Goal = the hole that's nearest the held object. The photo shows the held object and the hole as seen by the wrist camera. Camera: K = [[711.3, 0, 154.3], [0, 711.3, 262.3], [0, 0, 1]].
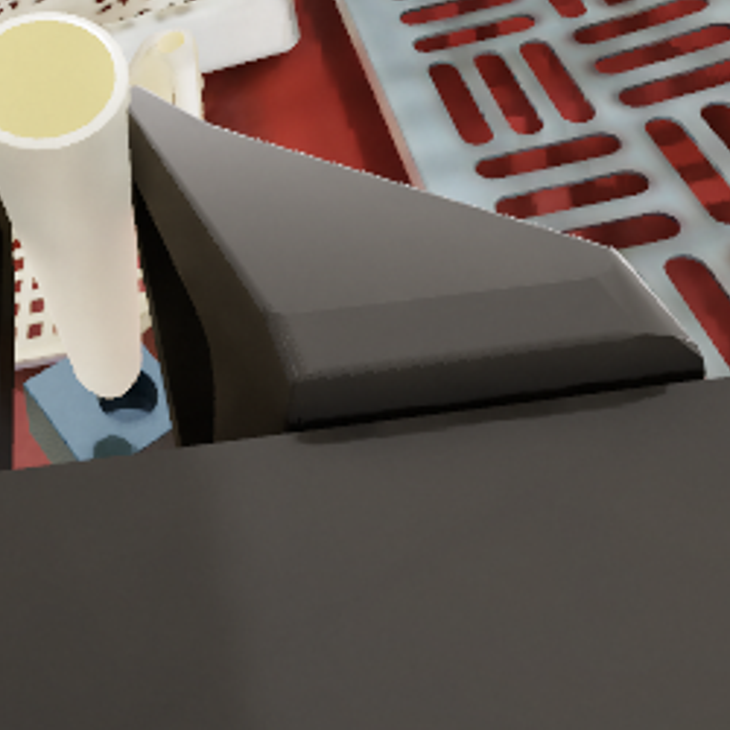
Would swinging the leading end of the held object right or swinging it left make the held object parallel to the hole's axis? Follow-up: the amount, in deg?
Left, 4°
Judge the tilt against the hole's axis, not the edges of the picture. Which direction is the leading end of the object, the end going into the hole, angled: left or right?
right
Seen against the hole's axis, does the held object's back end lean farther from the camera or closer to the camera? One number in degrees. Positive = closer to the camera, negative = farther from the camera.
15
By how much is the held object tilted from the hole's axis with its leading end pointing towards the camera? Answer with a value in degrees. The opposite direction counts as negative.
-15
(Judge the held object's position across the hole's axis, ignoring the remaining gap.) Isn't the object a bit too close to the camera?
Yes
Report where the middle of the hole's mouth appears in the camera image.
[127, 394]
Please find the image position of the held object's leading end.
[110, 373]
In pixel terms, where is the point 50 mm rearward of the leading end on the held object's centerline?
[98, 322]
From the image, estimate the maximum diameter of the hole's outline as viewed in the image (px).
62 px
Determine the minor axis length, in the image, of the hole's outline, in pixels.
56 px
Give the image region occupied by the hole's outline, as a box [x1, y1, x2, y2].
[96, 366, 158, 422]
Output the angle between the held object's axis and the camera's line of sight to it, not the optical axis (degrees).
14°
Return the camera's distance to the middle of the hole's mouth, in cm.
24.6 cm
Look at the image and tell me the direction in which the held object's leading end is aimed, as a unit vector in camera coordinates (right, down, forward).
[0.00, 0.39, 0.92]
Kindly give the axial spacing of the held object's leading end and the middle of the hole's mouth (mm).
28.1 mm
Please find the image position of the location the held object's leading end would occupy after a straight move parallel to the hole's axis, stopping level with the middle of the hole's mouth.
[108, 414]
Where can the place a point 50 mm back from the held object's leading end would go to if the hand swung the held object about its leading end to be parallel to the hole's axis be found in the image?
[116, 276]
